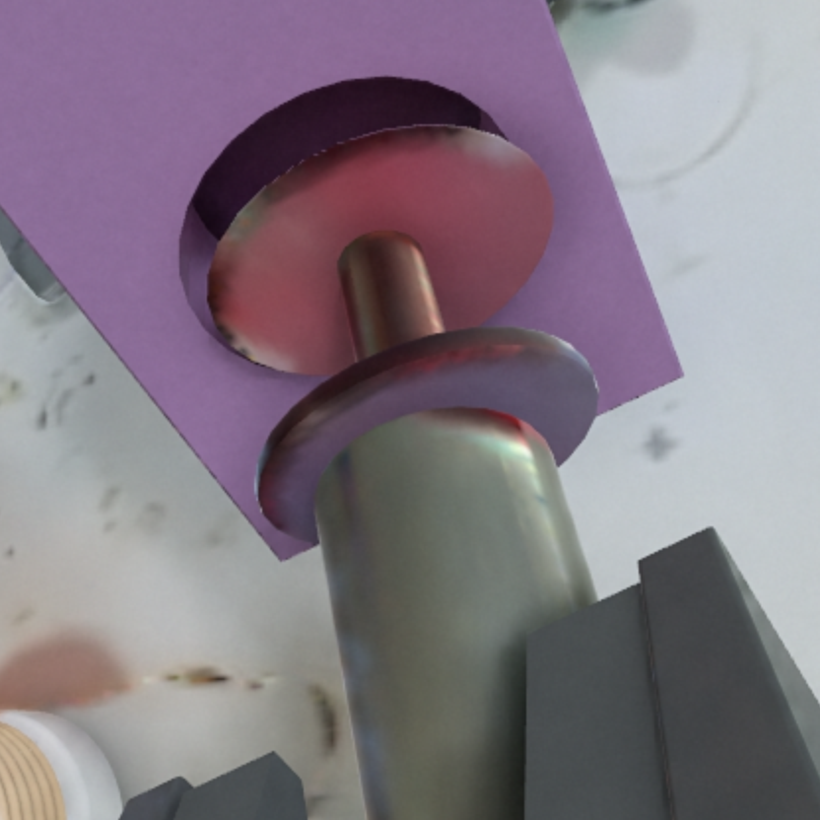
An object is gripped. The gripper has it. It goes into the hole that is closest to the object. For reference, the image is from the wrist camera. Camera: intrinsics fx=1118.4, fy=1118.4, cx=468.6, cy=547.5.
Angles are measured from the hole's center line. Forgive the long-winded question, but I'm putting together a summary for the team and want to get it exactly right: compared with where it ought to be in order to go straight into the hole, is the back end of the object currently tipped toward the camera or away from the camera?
Away

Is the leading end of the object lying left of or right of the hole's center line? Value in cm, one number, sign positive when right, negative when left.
0.2

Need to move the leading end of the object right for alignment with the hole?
no

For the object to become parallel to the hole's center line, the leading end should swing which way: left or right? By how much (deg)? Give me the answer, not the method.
right, 1°

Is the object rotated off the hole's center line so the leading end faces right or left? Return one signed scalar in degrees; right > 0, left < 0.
-1
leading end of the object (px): [377, 247]
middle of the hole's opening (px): [351, 238]
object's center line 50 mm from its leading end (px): [493, 729]
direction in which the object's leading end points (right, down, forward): [-0.21, -0.82, 0.53]
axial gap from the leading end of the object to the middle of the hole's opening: 0.4 cm
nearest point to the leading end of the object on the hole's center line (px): [354, 254]
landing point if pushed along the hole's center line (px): [373, 231]
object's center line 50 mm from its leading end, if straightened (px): [461, 611]
